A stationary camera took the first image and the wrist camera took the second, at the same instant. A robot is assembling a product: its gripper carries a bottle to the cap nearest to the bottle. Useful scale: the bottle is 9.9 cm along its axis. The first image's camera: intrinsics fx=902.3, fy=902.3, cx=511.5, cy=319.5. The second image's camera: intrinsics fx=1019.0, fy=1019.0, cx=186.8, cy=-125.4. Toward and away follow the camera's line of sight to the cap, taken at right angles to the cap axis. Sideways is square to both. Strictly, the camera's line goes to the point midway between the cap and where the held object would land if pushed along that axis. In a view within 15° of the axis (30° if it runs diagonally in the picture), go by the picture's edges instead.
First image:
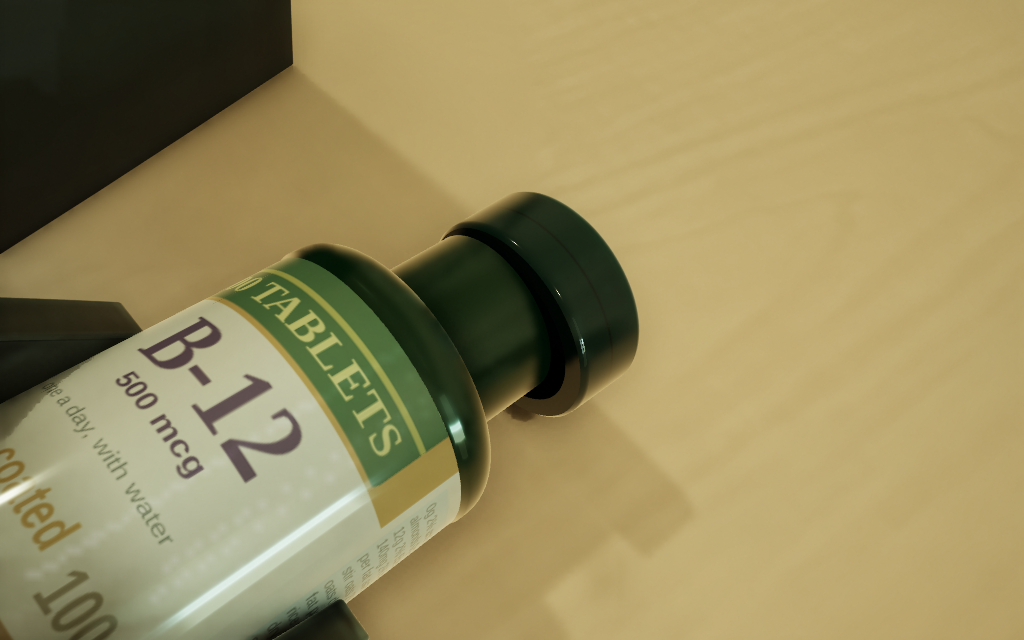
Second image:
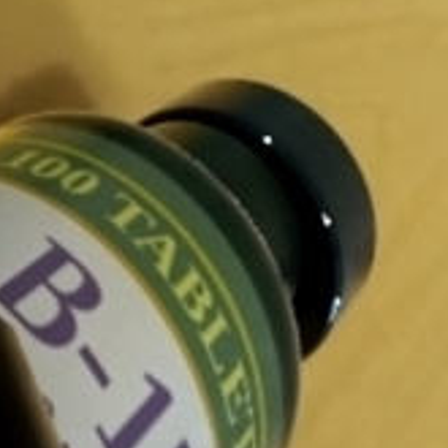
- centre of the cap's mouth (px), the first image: (503, 324)
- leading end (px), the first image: (488, 313)
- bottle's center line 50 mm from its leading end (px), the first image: (243, 469)
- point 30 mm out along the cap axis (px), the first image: (367, 412)
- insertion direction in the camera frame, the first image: [0.73, -0.47, 0.50]
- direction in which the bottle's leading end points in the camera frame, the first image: [0.72, -0.47, 0.51]
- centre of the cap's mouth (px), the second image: (207, 246)
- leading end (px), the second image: (198, 228)
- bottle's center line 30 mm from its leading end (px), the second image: (73, 344)
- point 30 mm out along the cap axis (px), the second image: (82, 363)
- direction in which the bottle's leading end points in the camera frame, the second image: [0.48, -0.13, 0.87]
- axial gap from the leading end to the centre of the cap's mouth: 1.1 mm
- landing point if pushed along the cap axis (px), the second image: (202, 225)
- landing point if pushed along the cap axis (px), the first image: (493, 310)
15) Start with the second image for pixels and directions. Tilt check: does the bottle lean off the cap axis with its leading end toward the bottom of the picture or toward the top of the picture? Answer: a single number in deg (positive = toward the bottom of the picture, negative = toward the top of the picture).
-0.6
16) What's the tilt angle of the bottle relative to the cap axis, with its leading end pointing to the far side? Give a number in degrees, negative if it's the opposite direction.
0.7
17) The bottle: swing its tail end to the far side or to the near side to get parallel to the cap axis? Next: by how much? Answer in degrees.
far side, 0.7°
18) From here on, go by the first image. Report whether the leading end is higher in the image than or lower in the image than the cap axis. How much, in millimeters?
higher, 3.0 mm
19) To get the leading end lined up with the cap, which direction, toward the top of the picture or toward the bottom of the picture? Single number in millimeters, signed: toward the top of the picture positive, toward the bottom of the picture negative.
-3.0
